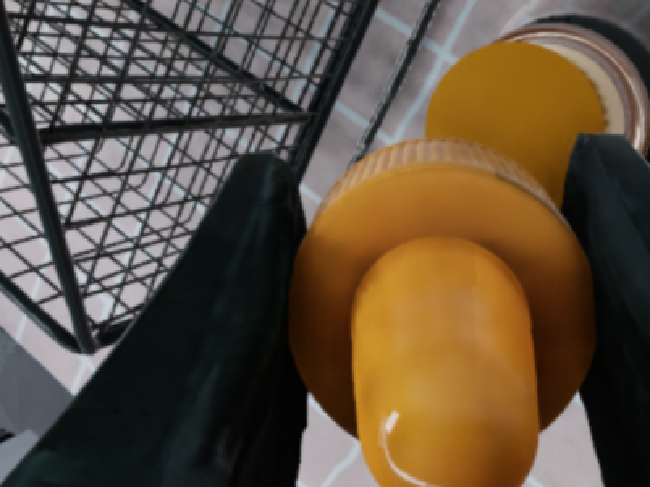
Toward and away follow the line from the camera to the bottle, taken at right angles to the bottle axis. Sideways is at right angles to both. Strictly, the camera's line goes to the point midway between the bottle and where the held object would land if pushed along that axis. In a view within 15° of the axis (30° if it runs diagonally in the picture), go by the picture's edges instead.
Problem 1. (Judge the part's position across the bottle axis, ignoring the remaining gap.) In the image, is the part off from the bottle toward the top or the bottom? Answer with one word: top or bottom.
bottom
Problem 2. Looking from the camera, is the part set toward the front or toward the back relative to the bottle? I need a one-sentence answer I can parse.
It is set toward the back.
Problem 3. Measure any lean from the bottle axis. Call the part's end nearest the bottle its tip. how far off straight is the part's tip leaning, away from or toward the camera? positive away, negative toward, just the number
+22°
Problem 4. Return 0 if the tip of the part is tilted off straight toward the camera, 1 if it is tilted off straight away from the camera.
1
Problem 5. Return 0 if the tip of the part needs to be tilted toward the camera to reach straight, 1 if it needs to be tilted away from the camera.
0
